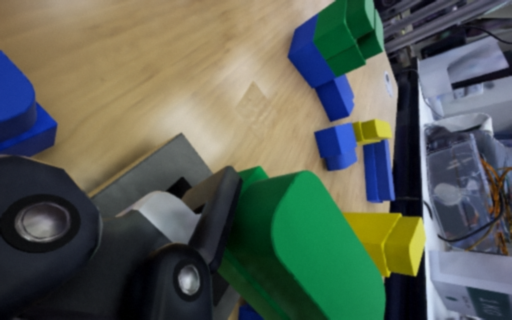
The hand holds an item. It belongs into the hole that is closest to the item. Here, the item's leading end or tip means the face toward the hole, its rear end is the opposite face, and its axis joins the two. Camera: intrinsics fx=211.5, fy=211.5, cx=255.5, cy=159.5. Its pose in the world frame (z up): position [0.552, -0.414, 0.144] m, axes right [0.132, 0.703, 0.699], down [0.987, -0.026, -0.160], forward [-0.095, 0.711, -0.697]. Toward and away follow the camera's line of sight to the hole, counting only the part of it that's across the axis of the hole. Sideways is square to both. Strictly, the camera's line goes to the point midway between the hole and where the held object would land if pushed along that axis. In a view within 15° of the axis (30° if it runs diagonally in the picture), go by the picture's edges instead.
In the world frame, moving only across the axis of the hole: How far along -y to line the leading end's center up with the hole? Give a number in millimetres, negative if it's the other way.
5.1
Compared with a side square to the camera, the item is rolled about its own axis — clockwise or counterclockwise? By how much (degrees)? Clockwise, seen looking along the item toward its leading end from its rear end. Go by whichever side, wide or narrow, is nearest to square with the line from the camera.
Clockwise, 31°
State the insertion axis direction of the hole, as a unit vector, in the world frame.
[0.00, 0.00, -1.00]
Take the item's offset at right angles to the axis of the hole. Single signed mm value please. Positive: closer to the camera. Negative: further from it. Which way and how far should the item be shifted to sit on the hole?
5.5
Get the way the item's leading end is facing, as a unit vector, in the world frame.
[0.06, 0.06, -1.00]
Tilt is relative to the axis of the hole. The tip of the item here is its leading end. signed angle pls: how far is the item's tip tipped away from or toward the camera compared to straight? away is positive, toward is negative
+5°
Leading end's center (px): (254, 252)
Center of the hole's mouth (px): (199, 242)
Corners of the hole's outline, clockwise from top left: (128, 224), (182, 175), (247, 253), (215, 307)
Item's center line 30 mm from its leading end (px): (314, 262)
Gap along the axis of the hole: 36.4 mm
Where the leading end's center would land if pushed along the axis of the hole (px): (208, 242)
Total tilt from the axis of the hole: 5°
